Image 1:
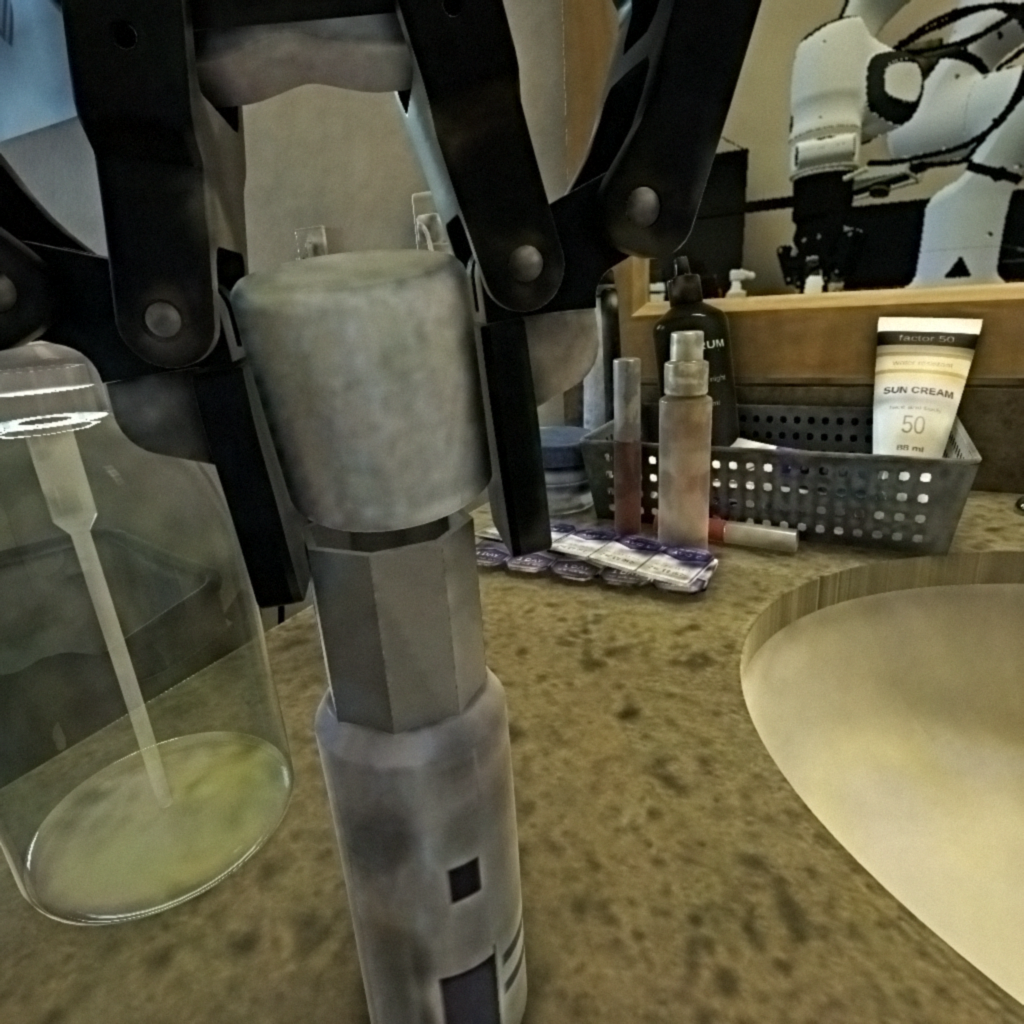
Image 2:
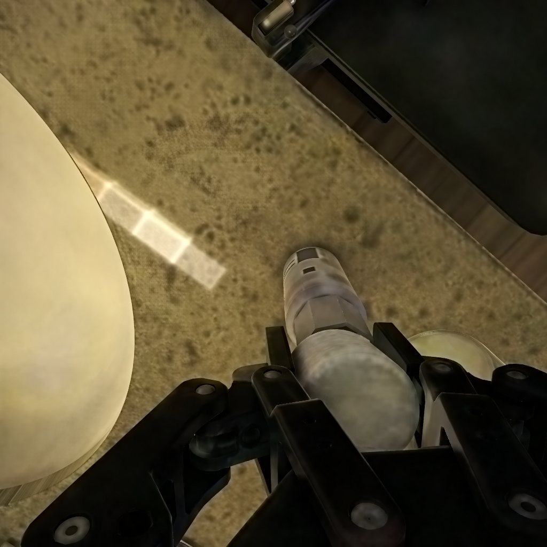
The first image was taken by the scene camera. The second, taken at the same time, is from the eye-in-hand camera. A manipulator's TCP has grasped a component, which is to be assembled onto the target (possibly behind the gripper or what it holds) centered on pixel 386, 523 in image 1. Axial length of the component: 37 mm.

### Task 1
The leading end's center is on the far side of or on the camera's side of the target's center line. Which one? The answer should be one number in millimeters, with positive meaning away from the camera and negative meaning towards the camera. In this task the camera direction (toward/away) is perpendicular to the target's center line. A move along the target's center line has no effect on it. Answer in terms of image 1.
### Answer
3
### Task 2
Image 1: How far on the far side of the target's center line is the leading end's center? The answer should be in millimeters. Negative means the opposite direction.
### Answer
3
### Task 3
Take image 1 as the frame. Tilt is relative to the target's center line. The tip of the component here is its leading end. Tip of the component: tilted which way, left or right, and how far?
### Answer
3.8° to the right
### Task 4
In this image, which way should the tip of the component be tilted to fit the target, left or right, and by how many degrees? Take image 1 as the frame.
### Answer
Left, 3.8 degrees
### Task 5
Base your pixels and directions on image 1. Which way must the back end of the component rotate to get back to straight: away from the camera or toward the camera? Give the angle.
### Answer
Away from the camera, 12.3°
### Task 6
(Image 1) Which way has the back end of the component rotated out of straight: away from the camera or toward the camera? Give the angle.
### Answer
Toward the camera, 12.3°
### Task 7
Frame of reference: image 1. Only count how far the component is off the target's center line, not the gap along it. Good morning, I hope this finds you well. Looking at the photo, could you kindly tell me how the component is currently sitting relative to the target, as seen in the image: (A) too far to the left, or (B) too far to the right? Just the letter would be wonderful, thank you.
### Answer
B
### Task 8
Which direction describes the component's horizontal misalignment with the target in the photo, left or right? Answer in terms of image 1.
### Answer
Right
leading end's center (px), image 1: [395, 483]
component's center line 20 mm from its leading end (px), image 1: [373, 375]
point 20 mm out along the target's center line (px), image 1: [371, 408]
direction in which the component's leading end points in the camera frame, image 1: [0.08, 0.85, 0.52]
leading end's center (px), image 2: [333, 375]
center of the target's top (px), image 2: [338, 359]
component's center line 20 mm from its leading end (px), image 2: [345, 393]
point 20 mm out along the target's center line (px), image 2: [346, 387]
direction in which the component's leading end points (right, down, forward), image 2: [-0.05, -0.05, 1.00]
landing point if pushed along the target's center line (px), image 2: [331, 367]
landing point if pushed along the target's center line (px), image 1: [399, 515]
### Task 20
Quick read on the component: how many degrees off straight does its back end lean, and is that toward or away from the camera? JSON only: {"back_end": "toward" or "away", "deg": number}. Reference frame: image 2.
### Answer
{"back_end": "toward", "deg": 11.0}
